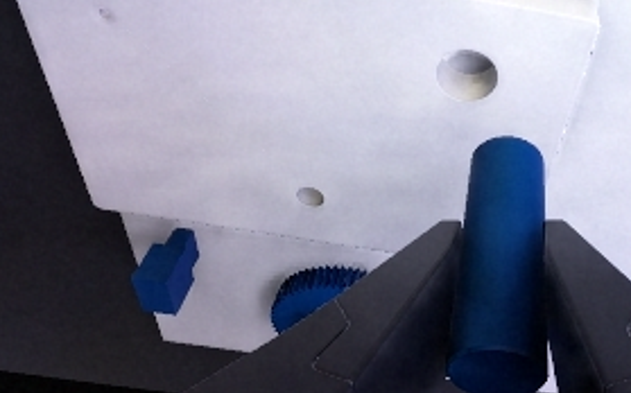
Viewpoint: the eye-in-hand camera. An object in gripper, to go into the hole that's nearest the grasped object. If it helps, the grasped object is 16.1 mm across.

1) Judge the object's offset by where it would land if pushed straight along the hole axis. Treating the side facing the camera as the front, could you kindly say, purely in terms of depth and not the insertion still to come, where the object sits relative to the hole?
In front of it
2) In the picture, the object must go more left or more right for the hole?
More left
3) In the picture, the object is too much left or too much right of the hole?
Too much right
